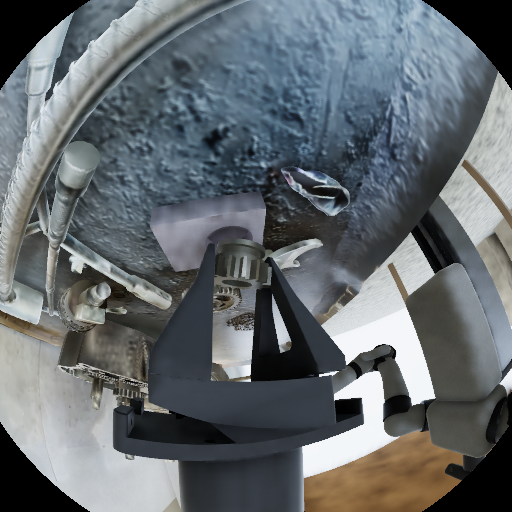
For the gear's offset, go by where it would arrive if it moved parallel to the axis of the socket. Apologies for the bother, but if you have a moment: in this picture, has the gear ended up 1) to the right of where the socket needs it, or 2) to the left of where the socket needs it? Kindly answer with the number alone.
1
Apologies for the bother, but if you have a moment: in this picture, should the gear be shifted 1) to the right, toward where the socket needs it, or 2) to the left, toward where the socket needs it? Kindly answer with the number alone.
2
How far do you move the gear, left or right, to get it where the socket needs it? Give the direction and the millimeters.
6.7 mm left
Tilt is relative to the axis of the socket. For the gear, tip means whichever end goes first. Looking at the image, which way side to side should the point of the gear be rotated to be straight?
Left
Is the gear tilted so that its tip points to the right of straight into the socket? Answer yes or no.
yes
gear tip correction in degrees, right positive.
-18
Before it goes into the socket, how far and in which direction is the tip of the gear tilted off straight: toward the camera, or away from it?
13° toward the camera
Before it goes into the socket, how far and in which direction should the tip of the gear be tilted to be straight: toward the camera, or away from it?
13° away from the camera
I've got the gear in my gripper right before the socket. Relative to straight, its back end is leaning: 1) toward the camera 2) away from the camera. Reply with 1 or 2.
2
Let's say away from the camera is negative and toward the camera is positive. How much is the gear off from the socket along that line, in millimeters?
+1.7 mm
